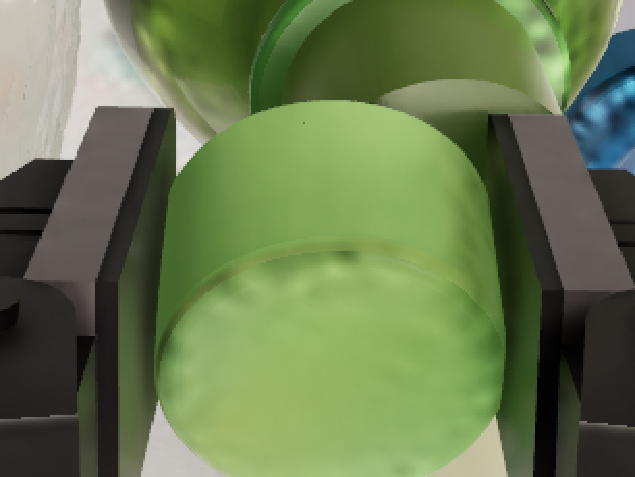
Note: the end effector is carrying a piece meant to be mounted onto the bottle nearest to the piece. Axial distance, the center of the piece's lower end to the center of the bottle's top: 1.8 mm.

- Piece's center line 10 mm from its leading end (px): [330, 311]
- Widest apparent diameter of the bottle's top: 287 px
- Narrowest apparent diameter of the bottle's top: 231 px

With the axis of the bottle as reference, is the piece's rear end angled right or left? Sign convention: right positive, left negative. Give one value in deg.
-6
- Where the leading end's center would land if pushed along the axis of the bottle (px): [325, 215]
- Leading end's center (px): [327, 228]

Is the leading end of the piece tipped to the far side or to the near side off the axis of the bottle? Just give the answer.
Near side

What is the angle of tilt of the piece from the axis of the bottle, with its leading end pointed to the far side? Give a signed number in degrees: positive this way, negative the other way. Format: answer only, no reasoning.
-4
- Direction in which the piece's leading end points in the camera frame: [-0.04, -0.48, 0.88]

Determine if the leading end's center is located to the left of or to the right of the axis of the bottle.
Left

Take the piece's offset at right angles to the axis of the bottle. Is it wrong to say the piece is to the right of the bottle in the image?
Yes
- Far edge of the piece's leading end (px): [357, 344]
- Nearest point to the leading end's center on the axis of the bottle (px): [445, 214]
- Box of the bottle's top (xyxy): [298, 79, 582, 316]
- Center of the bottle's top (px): [442, 202]
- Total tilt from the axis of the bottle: 7°
